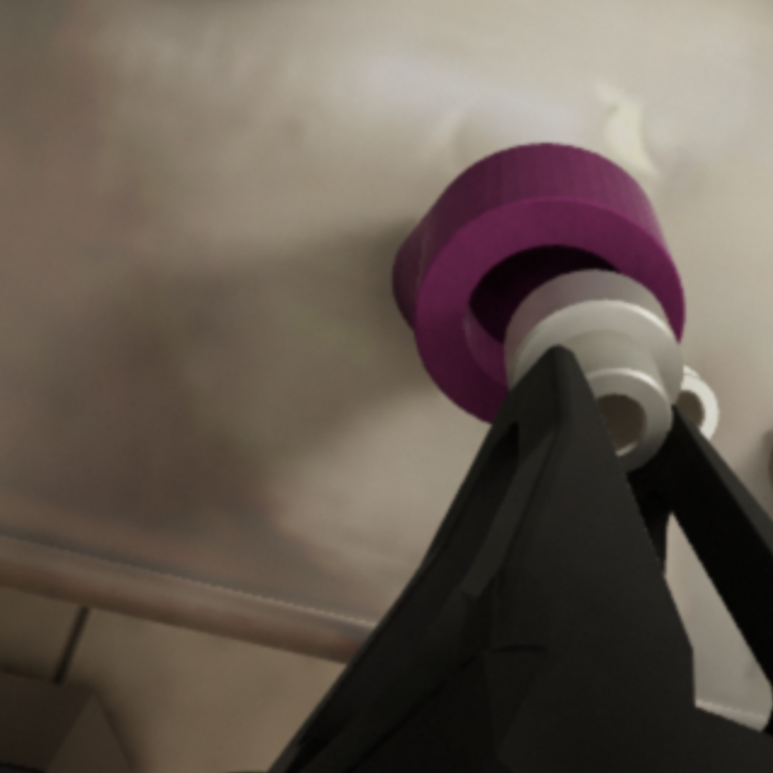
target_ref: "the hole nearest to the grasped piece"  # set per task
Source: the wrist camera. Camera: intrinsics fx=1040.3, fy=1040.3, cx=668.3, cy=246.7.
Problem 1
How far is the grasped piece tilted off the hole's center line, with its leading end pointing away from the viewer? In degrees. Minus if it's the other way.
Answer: 1

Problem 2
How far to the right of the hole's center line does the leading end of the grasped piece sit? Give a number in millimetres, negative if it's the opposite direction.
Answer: 5.8

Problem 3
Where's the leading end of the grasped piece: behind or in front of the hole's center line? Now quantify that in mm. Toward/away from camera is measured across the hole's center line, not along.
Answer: In front, 0.5 mm

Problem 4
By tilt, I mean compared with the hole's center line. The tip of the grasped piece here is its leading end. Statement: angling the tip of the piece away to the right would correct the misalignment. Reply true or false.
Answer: true

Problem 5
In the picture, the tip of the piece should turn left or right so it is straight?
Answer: right

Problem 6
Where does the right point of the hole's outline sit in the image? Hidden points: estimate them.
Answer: (637, 310)

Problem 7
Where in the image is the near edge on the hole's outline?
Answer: (540, 245)

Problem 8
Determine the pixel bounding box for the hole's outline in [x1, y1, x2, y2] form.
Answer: [464, 244, 637, 396]

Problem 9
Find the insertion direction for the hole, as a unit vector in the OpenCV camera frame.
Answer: [-0.16, -0.42, 0.89]

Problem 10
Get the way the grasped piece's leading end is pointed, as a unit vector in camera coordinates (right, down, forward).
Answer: [-0.20, -0.39, 0.90]

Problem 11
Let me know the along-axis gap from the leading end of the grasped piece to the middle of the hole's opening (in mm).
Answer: 10.7 mm

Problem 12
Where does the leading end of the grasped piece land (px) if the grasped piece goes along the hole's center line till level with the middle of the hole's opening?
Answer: (583, 316)

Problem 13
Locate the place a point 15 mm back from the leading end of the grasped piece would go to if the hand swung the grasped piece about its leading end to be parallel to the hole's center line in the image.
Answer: (595, 392)

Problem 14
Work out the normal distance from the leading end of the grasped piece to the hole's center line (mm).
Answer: 5.8 mm

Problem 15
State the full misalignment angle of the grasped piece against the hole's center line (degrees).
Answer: 3°
